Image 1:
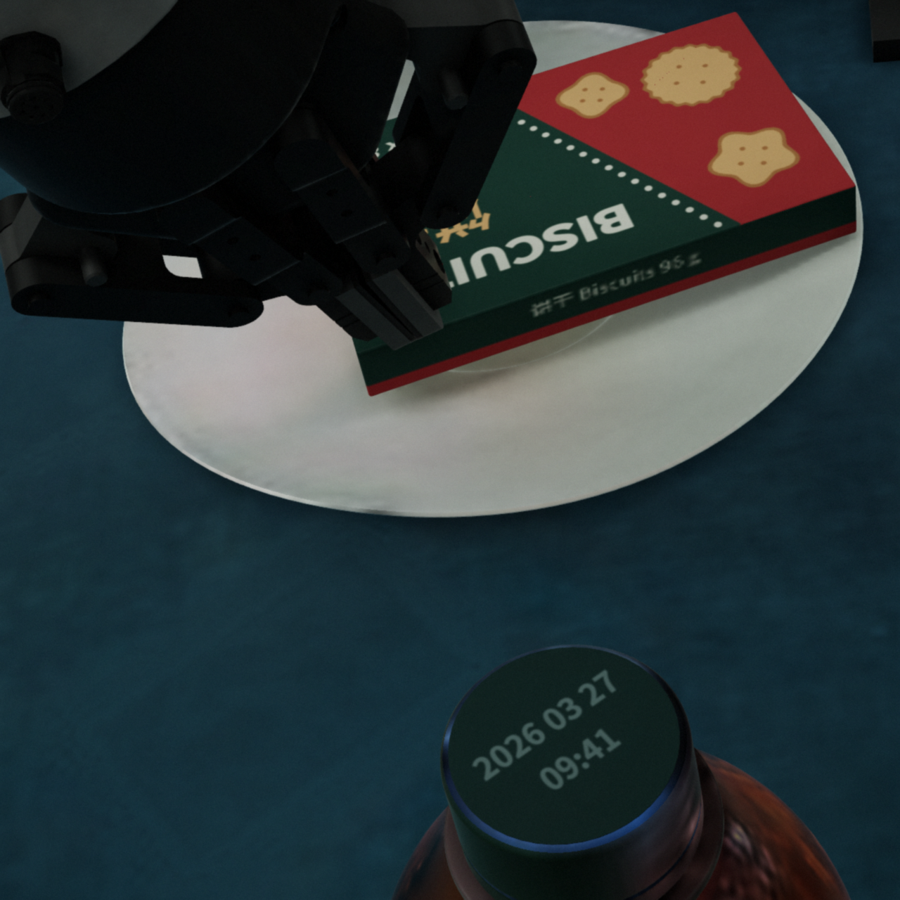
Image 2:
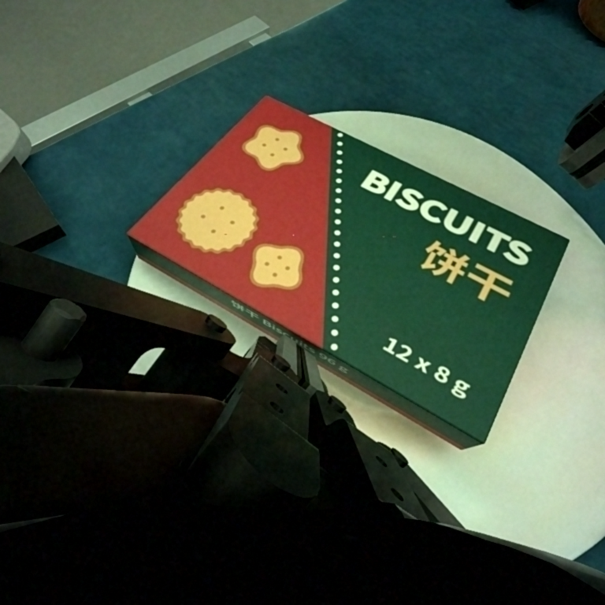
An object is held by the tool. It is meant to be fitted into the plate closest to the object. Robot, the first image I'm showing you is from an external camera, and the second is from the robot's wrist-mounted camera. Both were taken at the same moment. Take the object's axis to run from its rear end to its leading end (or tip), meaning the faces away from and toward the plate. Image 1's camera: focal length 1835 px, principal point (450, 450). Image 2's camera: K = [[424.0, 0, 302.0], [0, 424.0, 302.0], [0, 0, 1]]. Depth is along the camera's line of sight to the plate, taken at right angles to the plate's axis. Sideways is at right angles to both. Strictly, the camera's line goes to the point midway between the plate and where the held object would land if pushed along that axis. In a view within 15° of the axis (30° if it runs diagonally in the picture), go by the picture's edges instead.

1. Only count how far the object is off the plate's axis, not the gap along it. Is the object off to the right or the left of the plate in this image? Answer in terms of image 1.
The right
